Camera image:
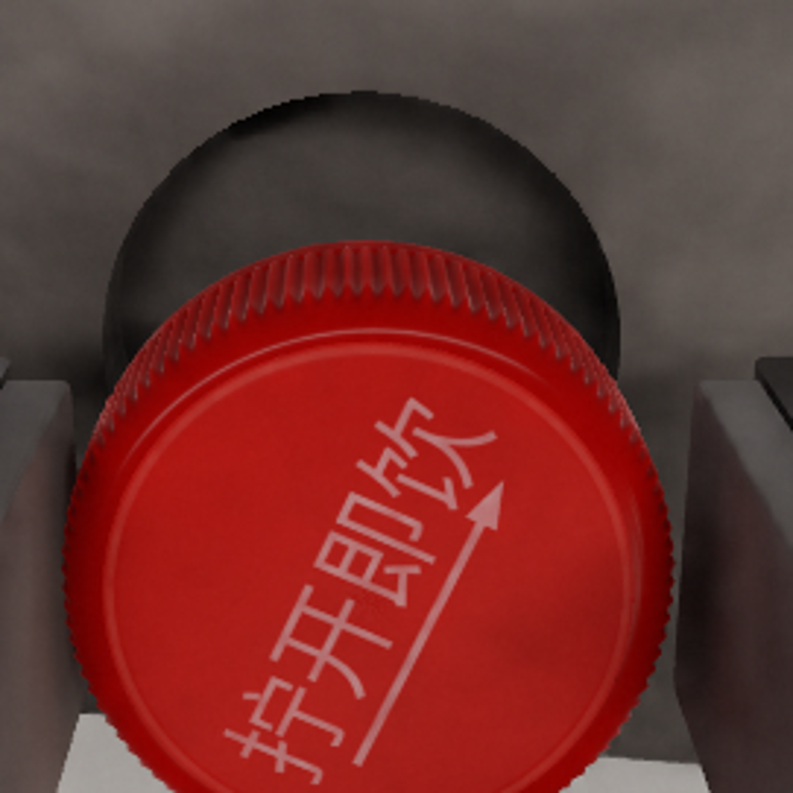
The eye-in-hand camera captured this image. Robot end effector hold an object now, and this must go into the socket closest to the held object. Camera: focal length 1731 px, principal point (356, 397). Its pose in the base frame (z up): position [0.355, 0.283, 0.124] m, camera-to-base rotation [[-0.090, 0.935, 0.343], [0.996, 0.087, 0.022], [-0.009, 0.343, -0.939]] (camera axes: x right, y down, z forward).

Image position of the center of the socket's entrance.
(361, 350)

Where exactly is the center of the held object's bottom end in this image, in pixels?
(365, 509)

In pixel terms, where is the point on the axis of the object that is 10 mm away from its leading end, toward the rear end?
(367, 579)

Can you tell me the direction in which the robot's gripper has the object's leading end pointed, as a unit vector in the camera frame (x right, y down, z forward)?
[-0.01, -0.28, 0.96]

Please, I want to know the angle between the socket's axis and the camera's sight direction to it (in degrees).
19 degrees

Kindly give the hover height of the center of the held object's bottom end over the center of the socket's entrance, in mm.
14.6 mm

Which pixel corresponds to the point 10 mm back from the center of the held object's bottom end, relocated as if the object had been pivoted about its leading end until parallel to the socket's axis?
(364, 592)

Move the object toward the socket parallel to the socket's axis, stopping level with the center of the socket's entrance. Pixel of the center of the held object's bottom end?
(366, 414)

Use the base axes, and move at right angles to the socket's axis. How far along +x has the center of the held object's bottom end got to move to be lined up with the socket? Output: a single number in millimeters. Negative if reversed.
-4.1

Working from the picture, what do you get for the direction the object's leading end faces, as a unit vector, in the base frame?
[0.07, -0.01, -1.00]

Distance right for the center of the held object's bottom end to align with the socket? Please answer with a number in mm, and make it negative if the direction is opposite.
-0.4

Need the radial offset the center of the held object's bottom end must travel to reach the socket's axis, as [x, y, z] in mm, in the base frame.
[-4.1, -0.7, 0.0]

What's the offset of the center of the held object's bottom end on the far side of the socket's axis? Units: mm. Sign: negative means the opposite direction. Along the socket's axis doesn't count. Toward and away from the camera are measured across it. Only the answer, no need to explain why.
+4.1

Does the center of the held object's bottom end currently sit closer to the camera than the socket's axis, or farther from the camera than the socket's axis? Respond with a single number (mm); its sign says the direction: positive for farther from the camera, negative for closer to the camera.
+4.1

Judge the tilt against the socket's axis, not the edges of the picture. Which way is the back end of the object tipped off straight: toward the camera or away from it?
The back end is tipped toward the camera.

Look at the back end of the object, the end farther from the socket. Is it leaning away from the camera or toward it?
Toward it

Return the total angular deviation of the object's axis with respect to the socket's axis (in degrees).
4 degrees
